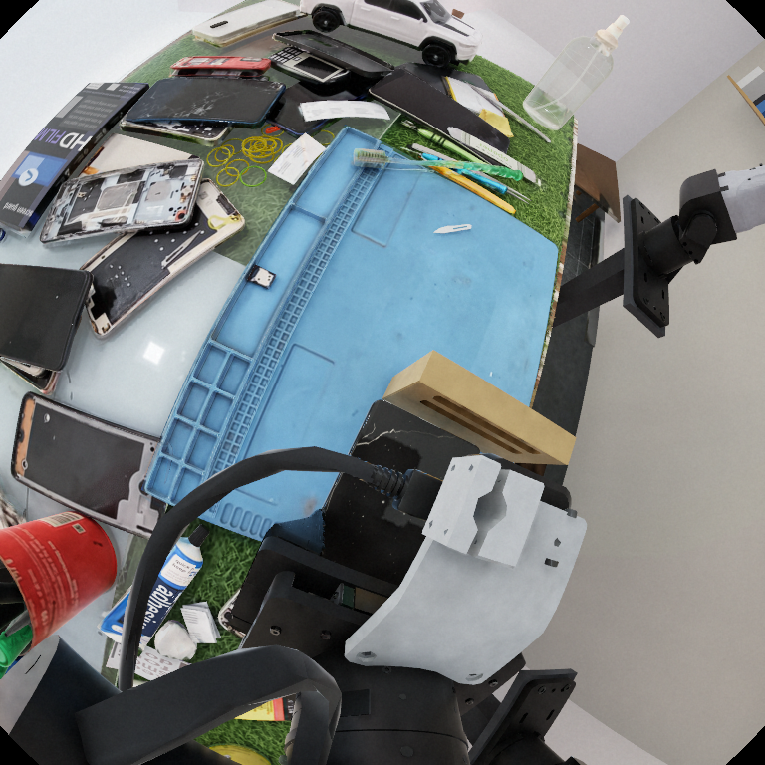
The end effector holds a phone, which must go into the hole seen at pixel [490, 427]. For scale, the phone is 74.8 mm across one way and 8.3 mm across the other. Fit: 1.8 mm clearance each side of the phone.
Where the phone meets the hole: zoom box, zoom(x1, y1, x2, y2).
zoom(200, 280, 510, 590)
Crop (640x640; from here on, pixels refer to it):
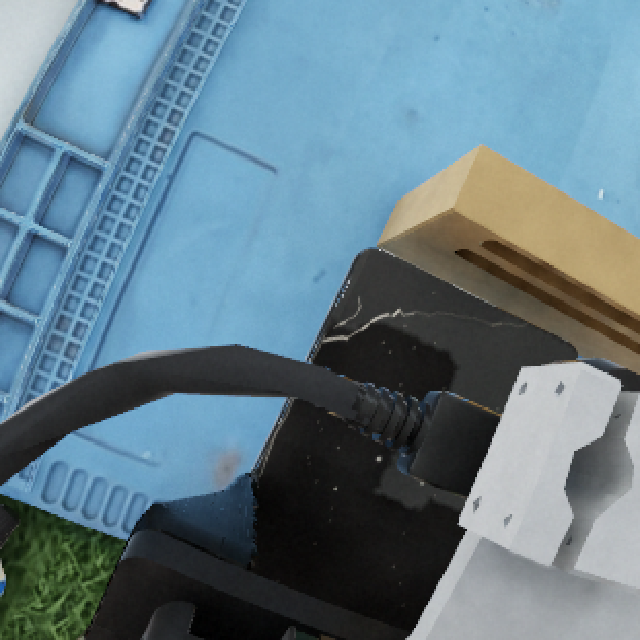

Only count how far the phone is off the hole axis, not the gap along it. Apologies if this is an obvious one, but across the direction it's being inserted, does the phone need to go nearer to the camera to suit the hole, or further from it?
nearer

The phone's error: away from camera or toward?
Away from the camera.

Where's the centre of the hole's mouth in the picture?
(598, 305)

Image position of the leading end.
(476, 297)

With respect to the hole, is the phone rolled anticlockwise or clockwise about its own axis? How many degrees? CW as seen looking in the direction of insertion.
Anticlockwise, 2°

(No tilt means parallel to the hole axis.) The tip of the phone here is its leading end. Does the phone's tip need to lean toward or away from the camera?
It needs to lean away from the camera.

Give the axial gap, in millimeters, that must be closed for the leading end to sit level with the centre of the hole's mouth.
10.1 mm

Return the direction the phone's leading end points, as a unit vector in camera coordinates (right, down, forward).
[0.43, -0.89, 0.18]

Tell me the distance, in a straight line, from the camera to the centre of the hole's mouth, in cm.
21.1 cm

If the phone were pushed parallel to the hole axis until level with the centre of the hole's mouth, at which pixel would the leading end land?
(490, 266)

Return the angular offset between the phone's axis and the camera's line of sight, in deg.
82°

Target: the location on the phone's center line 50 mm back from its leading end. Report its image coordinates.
(404, 453)
